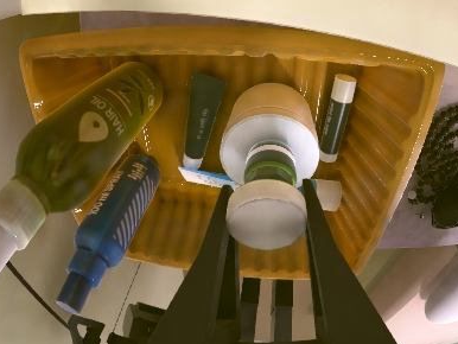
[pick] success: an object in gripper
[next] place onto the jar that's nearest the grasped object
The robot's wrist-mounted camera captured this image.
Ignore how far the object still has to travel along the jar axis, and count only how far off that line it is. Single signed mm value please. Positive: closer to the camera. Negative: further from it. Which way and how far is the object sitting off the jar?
16

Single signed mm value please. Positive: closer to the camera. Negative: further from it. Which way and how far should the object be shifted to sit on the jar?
-16

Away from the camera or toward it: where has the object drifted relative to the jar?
Toward it
